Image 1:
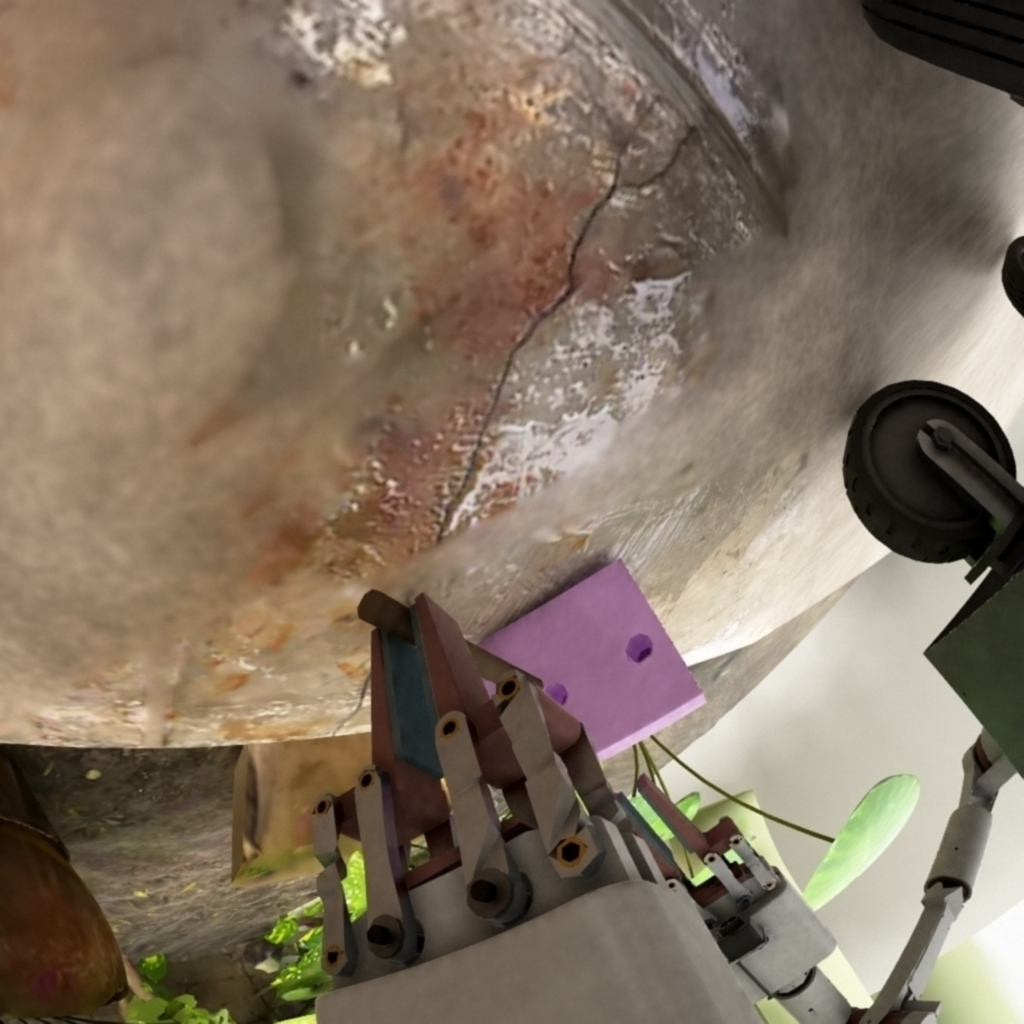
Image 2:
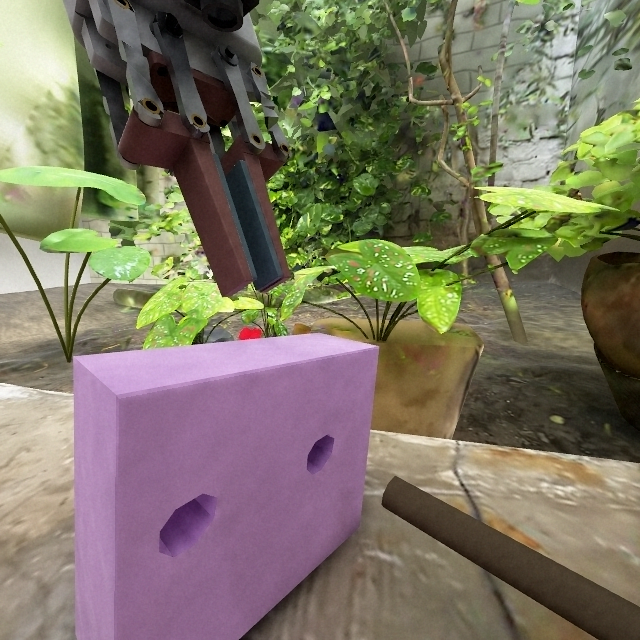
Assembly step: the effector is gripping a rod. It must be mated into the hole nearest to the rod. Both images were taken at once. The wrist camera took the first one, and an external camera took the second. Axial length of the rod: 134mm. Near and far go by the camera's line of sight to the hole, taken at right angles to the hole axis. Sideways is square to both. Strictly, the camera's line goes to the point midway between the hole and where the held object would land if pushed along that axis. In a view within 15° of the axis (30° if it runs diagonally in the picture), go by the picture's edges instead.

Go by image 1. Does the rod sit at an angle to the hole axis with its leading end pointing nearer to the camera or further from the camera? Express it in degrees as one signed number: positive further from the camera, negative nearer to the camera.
-3
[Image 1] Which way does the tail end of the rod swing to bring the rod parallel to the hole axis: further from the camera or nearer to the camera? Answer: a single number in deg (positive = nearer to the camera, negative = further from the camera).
3
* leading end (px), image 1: (534, 688)
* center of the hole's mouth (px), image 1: (553, 696)
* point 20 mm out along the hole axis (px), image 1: (542, 691)
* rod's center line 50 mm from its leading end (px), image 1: (489, 666)
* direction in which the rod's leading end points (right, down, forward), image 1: [0.44, 0.47, 0.76]
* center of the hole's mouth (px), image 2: (321, 453)
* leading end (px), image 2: (389, 490)
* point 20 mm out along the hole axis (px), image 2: (360, 475)
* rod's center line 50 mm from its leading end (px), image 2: (565, 591)
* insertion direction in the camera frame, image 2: [-0.75, -0.14, 0.65]
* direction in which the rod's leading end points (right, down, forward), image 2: [-0.77, -0.19, 0.61]
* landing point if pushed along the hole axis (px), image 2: (321, 453)
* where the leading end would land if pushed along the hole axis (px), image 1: (553, 697)
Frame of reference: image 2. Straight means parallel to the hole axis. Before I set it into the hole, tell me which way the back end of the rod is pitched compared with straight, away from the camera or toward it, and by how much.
Away from the camera by 3°
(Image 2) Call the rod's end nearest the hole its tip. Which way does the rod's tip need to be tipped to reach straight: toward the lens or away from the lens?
Away from the lens, by 3°.
